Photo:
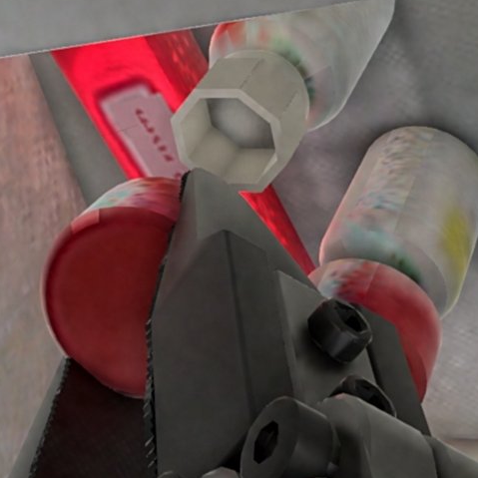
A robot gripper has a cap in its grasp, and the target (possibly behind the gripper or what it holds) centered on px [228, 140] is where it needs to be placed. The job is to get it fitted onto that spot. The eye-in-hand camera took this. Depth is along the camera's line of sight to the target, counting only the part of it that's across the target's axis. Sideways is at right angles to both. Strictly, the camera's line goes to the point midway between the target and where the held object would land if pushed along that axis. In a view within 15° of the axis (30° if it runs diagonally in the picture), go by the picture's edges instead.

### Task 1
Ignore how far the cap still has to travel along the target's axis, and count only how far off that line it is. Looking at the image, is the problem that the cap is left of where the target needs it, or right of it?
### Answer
It's right of it.
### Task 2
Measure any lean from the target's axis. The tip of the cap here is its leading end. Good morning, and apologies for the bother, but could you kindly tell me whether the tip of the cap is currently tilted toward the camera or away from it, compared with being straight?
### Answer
Away
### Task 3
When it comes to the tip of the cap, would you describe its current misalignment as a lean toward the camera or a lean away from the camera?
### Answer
Away
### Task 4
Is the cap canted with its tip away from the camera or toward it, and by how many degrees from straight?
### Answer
Tip away from the camera, 16°
